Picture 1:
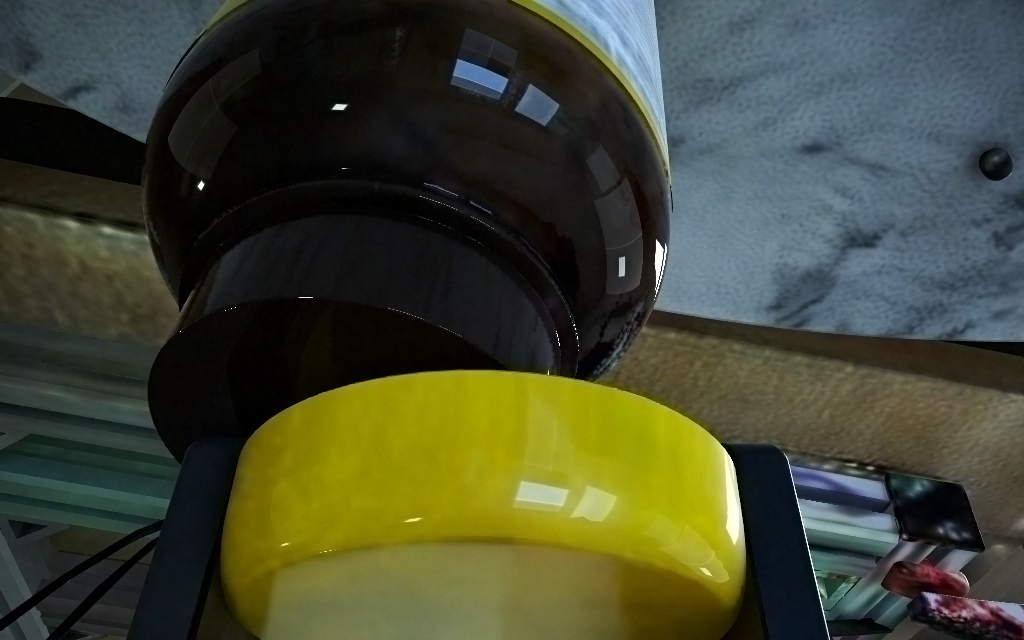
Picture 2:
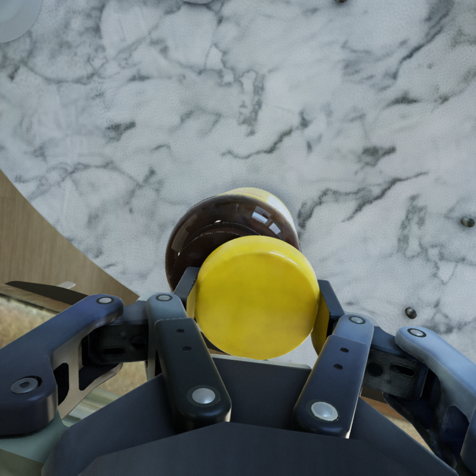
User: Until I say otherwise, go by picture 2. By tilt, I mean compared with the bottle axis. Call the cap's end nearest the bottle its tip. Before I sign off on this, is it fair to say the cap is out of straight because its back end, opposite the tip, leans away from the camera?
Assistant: Yes
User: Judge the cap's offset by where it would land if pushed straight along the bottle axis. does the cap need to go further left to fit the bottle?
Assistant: yes
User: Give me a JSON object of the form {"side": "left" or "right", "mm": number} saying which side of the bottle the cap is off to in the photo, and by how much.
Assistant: {"side": "right", "mm": 16.8}
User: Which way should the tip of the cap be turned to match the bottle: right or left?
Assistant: Right
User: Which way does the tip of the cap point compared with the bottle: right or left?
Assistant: Left
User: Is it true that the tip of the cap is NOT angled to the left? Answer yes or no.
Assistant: no
